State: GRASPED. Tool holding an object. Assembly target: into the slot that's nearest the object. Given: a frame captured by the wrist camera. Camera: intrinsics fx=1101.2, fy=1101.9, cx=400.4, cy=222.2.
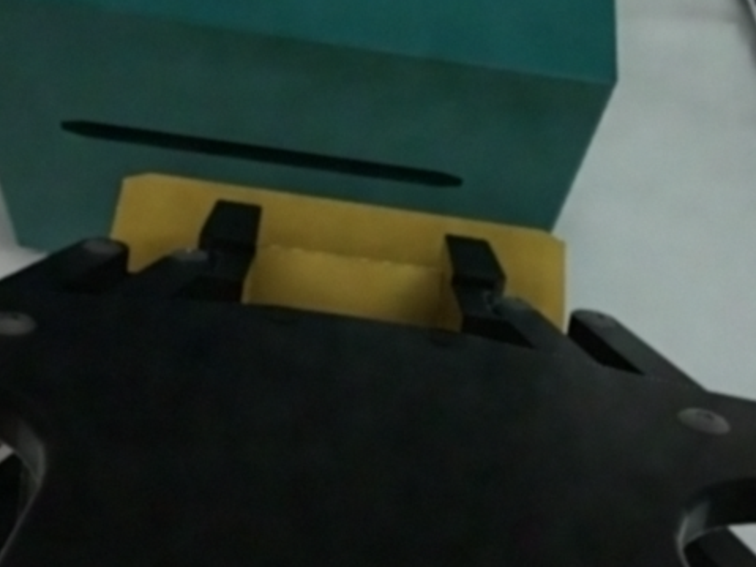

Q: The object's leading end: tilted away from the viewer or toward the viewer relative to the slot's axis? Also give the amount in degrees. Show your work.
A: If it were straight, the object would be seen about 56° from end-on
It's seen about 62° from end-on
Its rear end leans 62 - 56 = 6° away from the viewer, so its leading end points toward the viewer
So: 6° toward
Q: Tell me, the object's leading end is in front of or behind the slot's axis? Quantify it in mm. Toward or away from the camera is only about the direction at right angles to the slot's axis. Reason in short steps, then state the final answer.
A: Leading end at (349, 207), slot at (263, 154)
Gap along the axis ≈ 17.6 mm
Pushed straight in, it lands at (361, 122)
Its miss has a component of 48.7 px toward the viewer
Scale that way ≈ 3.5 px/mm
Offset = 48.7 / 3.5 = 13.9 mm
So: 13.9 mm in front
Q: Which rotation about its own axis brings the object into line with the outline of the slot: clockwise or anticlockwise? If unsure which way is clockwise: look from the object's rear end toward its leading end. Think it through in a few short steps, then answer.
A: Across its leading end, its midline runs from (127, 175) to (563, 238)
Matched to the slot, that would run from (128, 178) to (565, 235)
So it's rolled about 2° clockwise
So: anticlockwise
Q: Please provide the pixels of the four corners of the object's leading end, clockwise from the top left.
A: (126, 168), (567, 233), (560, 244), (128, 181)
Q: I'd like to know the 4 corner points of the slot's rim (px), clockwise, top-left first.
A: (58, 117), (464, 175), (460, 190), (62, 133)
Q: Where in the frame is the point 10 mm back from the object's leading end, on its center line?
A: (342, 263)
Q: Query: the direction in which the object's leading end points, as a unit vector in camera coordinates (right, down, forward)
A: [0.09, -0.88, 0.46]
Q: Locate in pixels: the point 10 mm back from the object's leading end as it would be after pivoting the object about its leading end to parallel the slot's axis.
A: (342, 260)
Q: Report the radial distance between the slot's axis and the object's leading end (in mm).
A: 21.0
